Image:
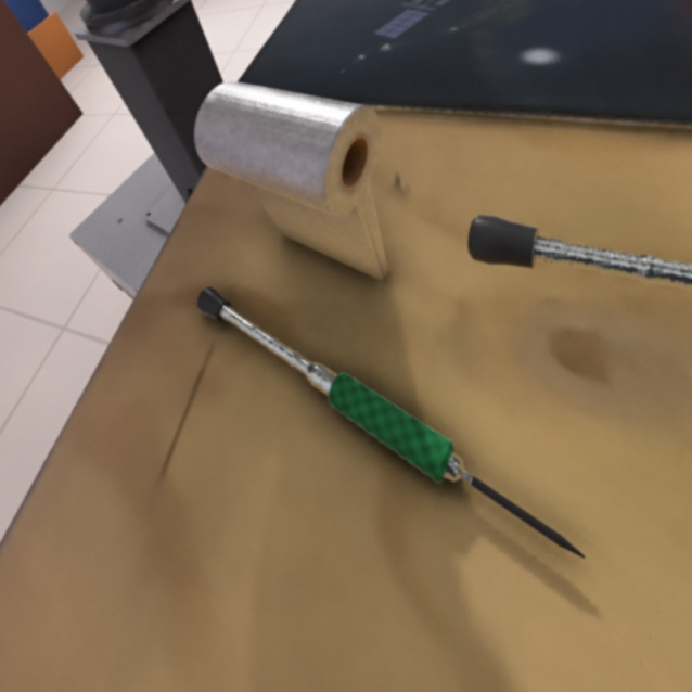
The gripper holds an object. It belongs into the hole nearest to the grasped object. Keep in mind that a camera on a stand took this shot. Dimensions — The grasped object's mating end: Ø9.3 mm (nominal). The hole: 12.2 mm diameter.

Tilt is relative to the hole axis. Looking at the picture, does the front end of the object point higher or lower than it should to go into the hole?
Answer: lower
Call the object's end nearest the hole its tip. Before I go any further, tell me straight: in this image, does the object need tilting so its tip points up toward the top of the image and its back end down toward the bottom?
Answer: Yes
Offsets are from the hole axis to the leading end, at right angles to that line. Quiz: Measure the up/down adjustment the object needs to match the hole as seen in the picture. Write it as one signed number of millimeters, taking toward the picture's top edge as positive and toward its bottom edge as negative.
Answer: +8 mm
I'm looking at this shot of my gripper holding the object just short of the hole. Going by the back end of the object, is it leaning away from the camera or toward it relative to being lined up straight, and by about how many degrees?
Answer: Toward the camera, 4°
